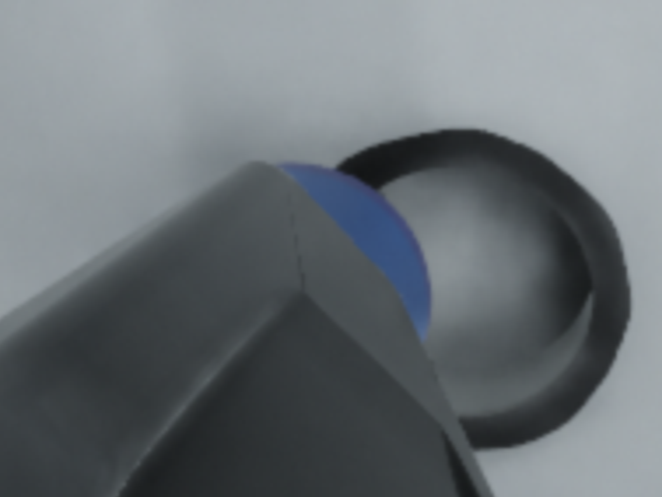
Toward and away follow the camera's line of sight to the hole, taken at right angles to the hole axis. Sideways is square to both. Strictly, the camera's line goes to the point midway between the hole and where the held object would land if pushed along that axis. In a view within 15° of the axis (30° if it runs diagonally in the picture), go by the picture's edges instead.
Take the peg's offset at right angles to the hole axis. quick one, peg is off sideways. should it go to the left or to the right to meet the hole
to the right
